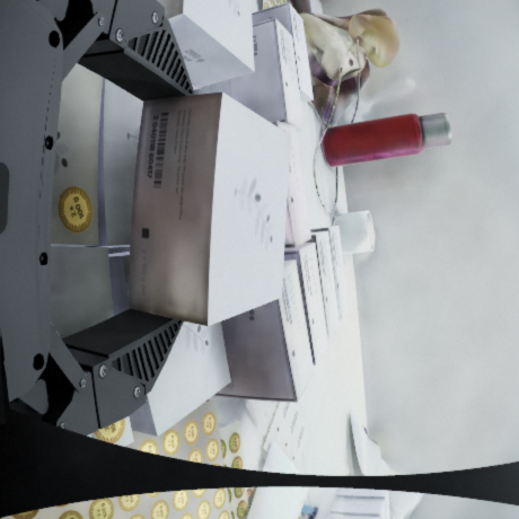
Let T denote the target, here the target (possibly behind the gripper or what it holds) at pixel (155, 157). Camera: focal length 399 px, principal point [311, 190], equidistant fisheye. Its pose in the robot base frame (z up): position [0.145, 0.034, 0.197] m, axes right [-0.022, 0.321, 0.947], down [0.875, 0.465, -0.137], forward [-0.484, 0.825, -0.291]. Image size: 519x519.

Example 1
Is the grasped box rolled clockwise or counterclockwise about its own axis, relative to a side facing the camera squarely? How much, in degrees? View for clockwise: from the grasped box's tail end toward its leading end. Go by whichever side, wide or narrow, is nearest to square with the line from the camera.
1 deg clockwise
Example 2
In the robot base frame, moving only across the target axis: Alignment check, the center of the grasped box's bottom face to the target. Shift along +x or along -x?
-x
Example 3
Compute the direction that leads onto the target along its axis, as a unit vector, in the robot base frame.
[0.00, 0.00, -1.00]
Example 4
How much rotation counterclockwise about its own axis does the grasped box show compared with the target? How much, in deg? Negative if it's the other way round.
-1
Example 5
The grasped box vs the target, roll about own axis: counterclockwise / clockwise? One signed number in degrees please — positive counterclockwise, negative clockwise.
-1
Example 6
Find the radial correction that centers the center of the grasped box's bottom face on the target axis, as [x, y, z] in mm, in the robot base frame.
[-28.4, -16.7, 0.0]
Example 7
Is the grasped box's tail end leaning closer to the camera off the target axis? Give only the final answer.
yes
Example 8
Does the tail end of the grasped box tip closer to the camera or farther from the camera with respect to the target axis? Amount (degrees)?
2 deg closer
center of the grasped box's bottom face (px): [183, 209]
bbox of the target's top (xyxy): [106, 54, 202, 246]
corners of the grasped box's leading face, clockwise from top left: [143, 100], [227, 137], [217, 288], [128, 308]
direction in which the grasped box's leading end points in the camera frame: [-0.95, -0.02, 0.30]
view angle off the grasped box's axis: 54 deg
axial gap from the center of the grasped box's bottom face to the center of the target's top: 15.7 mm
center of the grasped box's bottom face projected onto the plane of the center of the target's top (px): [162, 212]
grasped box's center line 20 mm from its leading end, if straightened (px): [212, 204]
